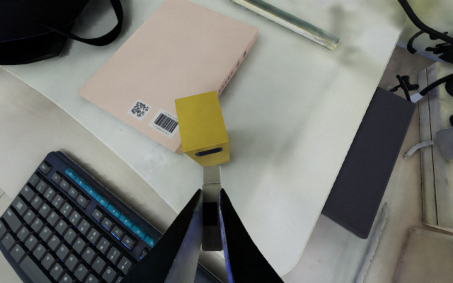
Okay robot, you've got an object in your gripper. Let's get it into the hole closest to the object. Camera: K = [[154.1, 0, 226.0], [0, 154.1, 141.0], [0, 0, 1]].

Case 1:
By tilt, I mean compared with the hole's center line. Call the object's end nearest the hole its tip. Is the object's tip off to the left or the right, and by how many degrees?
The right, 11°
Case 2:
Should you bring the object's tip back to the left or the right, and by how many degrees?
The left, 11°
